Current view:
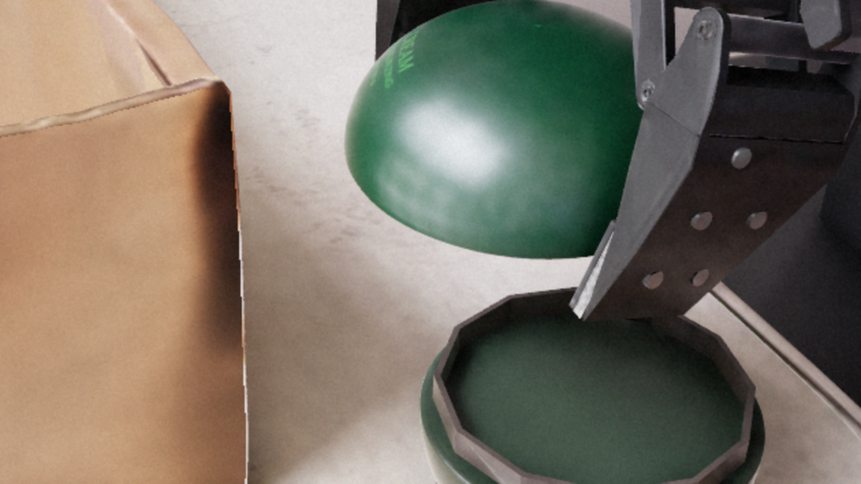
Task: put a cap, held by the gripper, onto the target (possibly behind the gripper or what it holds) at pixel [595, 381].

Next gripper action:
Swing the cap's tail end 3° away from the camera, pivoting on its bottom. Shift the cap 20 mm right and 14 mm toward the camera. Then guide it straight on.

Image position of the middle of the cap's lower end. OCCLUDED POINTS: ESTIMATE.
(526, 150)

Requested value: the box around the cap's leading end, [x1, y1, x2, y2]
[344, 58, 709, 263]

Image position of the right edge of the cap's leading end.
(709, 170)

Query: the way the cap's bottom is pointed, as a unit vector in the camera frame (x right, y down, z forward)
[-0.04, 0.80, 0.61]

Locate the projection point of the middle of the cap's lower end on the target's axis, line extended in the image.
(621, 197)

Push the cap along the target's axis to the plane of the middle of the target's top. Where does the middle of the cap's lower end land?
(509, 330)

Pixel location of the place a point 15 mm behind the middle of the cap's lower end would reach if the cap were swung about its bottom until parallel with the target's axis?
(532, 86)

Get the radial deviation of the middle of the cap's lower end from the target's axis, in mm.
25
